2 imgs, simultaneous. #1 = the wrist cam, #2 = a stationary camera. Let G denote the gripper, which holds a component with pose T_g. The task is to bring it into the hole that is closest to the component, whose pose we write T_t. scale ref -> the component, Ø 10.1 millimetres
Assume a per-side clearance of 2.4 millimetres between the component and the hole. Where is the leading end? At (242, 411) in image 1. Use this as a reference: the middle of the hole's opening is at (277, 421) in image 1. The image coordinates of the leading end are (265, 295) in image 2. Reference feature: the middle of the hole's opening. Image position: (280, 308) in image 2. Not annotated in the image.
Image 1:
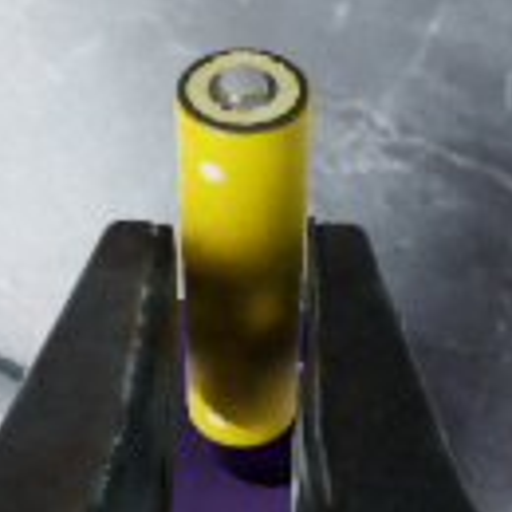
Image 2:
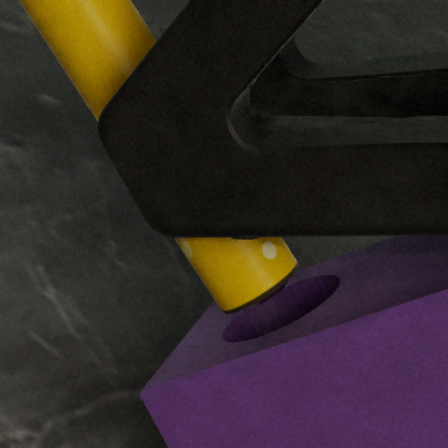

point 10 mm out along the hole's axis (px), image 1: (277, 373)

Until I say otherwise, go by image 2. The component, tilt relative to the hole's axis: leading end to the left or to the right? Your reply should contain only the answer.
right

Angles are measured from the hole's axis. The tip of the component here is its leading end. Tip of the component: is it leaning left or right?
Right.
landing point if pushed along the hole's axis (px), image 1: (242, 425)

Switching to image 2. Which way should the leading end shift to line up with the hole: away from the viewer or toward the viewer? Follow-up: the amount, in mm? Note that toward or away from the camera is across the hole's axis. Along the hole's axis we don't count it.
away, 3.2 mm

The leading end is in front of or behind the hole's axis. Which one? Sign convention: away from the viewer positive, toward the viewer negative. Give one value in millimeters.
-3.2
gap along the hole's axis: 3.1 mm
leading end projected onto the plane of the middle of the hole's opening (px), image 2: (277, 318)
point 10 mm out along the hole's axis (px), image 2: (241, 231)

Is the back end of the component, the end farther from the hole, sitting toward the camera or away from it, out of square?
Away from it
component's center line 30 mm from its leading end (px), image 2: (118, 67)
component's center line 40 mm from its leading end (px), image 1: (242, 112)
